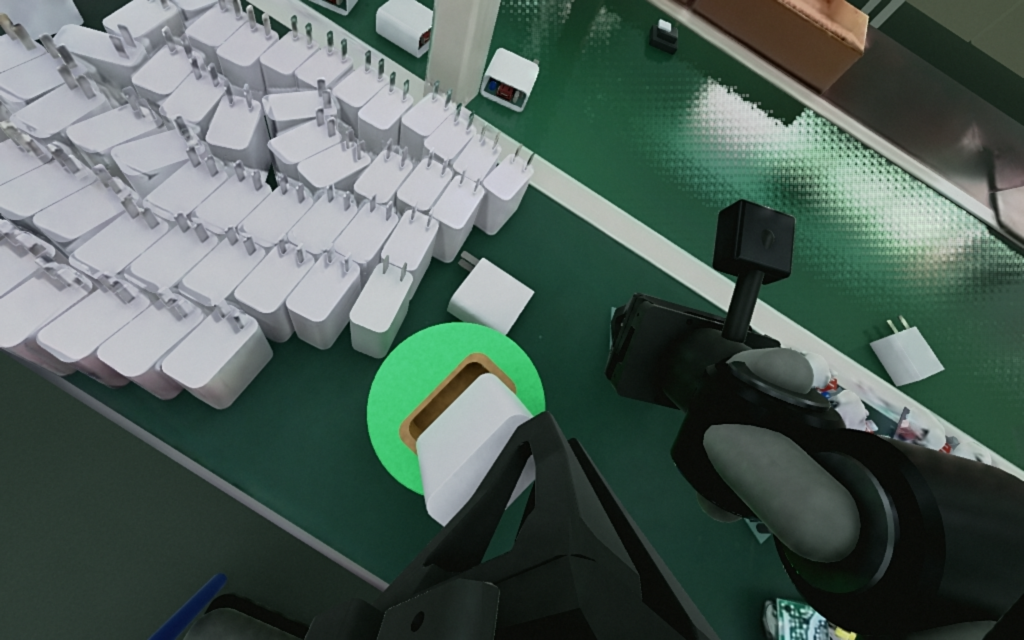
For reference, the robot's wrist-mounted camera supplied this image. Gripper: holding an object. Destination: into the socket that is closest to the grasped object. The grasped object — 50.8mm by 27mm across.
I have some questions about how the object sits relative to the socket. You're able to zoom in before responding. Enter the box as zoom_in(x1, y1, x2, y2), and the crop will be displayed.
zoom_in(360, 320, 580, 540)
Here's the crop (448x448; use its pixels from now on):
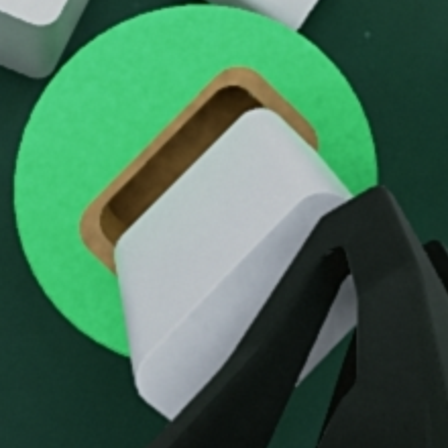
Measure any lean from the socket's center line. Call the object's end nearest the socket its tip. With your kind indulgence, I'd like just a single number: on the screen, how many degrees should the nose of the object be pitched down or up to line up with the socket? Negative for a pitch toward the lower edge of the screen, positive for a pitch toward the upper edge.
-12°
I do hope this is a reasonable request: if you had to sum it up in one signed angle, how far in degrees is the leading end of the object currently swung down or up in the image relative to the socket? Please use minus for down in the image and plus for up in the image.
+12°
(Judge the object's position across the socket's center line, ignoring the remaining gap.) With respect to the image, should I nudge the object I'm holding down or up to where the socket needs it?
up
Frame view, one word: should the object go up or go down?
up
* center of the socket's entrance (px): (201, 185)
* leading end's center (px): (221, 211)
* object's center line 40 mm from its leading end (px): (259, 293)
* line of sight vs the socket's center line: 10°
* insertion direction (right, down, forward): [-0.16, 0.03, 0.99]
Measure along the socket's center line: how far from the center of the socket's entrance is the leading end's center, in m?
Hard to tell when looking along the axis: roughly 0.0270 to 0.0530 m. A look from the side would settle it.
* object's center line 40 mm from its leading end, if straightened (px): (234, 251)
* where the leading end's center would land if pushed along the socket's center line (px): (214, 188)
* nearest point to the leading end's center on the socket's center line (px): (207, 207)
